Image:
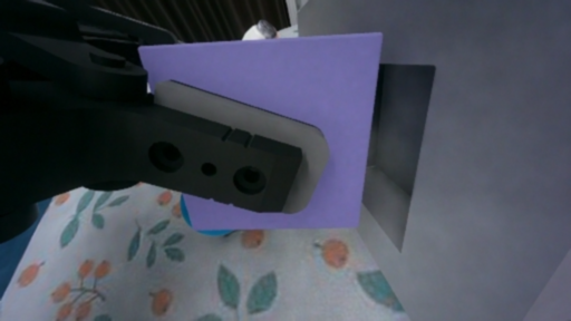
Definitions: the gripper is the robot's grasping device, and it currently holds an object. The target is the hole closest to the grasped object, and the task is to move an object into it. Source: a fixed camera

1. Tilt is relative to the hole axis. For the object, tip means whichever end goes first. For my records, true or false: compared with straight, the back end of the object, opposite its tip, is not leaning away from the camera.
False
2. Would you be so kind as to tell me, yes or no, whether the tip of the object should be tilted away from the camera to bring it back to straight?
Yes
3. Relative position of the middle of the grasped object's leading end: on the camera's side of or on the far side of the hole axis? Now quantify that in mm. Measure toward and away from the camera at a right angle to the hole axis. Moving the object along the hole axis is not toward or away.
Far side, 1.7 mm
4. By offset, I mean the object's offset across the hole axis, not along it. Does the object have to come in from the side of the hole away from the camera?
Yes
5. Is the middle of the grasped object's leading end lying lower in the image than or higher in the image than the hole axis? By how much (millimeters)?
Higher, 8.1 mm
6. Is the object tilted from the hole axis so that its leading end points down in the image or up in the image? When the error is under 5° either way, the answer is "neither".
Down
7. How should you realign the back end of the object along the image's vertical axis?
Tilt it down
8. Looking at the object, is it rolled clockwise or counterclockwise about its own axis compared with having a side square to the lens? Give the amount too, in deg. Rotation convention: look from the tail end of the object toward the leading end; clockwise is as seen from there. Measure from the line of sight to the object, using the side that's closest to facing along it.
Clockwise, 16°
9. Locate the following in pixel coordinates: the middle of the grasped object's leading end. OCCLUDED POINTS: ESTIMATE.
x=345, y=122
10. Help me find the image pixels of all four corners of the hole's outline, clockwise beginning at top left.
x=339, y=62, x=436, y=65, x=401, y=254, x=338, y=172
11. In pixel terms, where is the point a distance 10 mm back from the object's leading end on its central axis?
x=317, y=123
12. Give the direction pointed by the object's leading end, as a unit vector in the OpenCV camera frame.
[1.00, -0.03, -0.05]
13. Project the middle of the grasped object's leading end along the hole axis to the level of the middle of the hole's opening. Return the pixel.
x=360, y=120
